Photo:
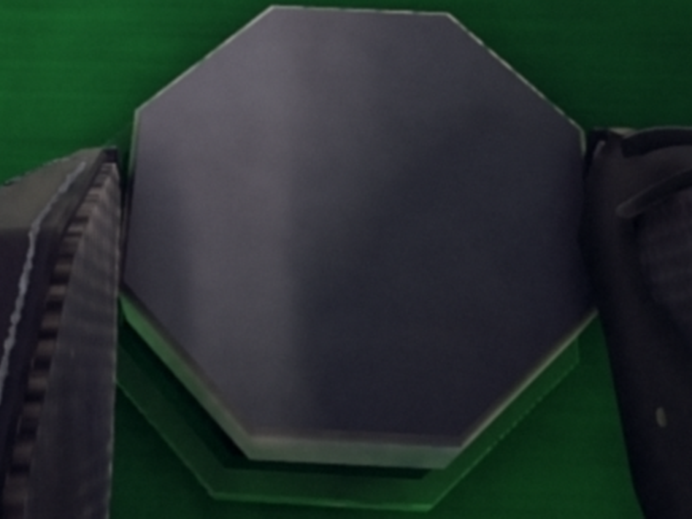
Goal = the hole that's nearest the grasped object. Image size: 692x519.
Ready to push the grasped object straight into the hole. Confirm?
No. Tilt the grasped object's top 3° nearer to the camera, pivoting on its lower end. Shift the grasped object 2.0 mm to the left and 2.3 mm further from the camera. Then slide it straight in.
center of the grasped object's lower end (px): x=349, y=247
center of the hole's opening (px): x=329, y=249
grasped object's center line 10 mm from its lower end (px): x=357, y=210
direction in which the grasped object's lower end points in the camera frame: [0.00, 0.44, 0.90]
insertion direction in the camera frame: [0.00, 0.40, 0.92]
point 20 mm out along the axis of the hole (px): x=340, y=184
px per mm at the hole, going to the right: 9.0
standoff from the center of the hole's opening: 8.8 mm
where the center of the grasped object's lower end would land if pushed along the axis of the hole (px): x=343, y=272
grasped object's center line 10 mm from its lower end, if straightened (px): x=356, y=215
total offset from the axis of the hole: 3.1 mm
